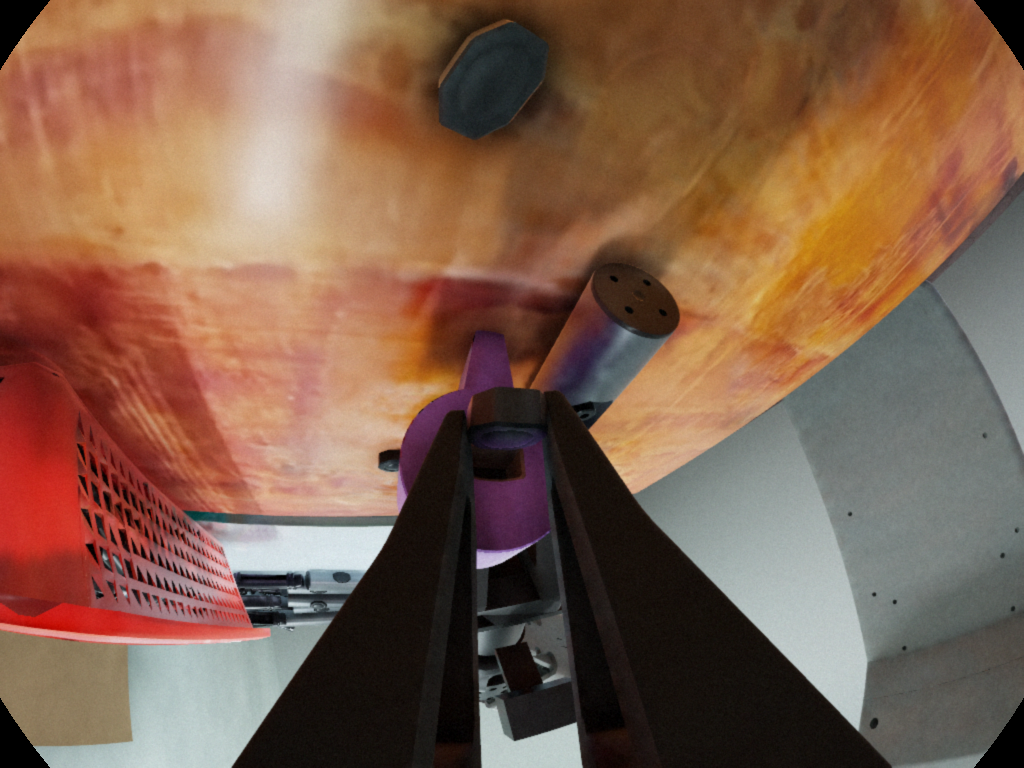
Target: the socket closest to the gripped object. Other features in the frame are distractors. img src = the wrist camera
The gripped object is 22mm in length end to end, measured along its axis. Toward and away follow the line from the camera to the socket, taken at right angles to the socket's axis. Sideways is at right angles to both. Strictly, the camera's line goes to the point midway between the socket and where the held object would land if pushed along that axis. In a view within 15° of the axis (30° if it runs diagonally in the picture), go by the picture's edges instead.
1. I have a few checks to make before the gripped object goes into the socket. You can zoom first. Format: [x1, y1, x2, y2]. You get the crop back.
[400, 320, 610, 530]
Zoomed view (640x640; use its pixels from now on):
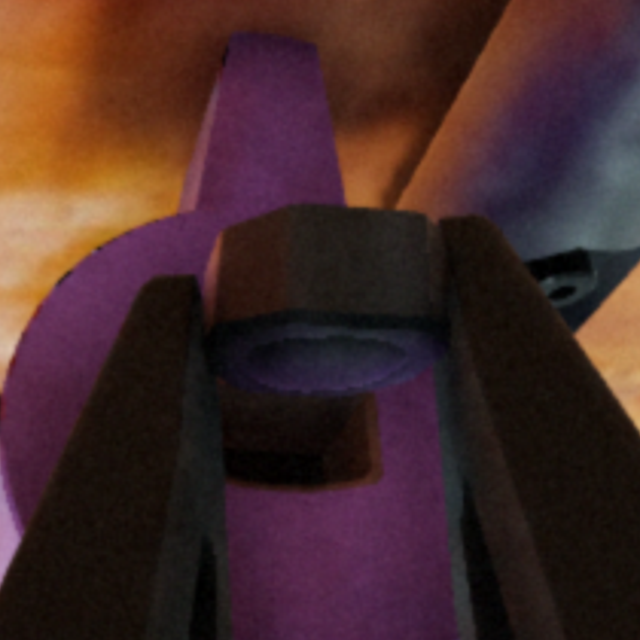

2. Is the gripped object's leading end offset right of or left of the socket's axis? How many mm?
left, 2.0 mm
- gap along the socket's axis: 14.1 mm
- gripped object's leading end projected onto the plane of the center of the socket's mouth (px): (251, 428)
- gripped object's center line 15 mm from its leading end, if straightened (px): (353, 242)
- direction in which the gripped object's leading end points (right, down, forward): [-0.20, 0.33, 0.92]

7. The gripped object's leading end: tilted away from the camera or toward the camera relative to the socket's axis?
away

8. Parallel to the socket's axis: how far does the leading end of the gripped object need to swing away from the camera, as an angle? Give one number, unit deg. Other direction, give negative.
-14
